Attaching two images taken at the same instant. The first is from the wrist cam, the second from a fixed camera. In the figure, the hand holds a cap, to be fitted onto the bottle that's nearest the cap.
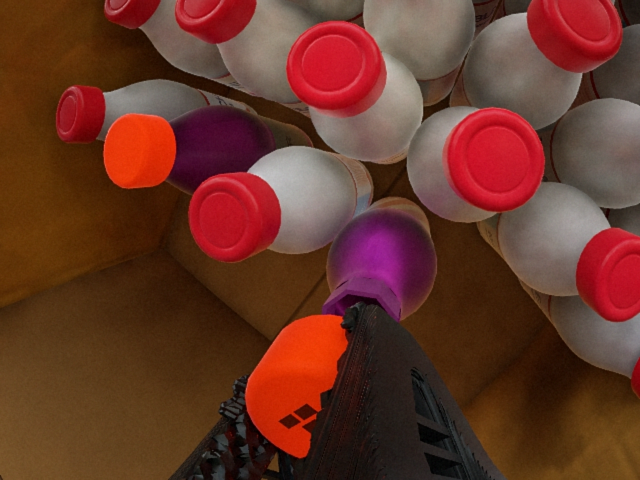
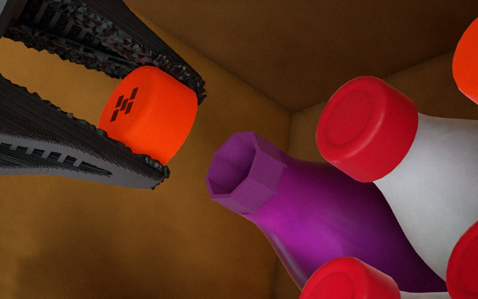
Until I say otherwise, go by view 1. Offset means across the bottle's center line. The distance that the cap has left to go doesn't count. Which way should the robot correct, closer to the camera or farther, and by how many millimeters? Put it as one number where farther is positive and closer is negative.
+3.2 mm
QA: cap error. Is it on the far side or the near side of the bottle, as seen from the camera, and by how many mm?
Near side, 3.2 mm
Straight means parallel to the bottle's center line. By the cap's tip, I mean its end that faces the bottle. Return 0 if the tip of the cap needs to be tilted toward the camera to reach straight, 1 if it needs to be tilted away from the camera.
1
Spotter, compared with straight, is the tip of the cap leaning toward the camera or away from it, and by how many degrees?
Toward the camera, 5°
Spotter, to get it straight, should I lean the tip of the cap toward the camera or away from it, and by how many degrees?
Away from the camera, 5°
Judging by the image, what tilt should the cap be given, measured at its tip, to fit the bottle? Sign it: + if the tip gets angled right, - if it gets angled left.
2°
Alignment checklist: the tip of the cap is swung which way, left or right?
left
